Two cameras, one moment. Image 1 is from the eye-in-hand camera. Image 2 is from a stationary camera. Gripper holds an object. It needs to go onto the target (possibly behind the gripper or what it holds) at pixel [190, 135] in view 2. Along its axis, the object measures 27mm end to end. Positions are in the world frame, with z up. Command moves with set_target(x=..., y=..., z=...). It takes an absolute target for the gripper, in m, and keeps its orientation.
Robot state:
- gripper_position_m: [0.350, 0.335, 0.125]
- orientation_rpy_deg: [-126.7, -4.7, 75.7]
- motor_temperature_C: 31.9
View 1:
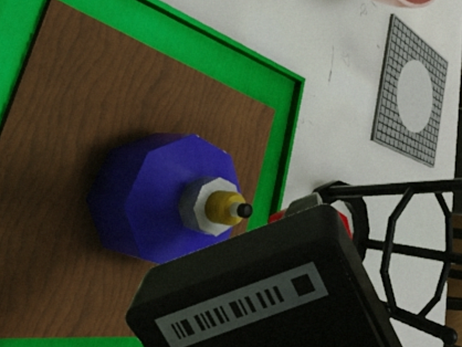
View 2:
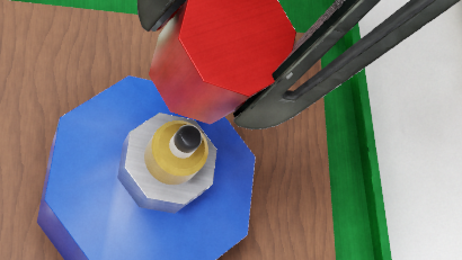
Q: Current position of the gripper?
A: [0.350, 0.335, 0.125]
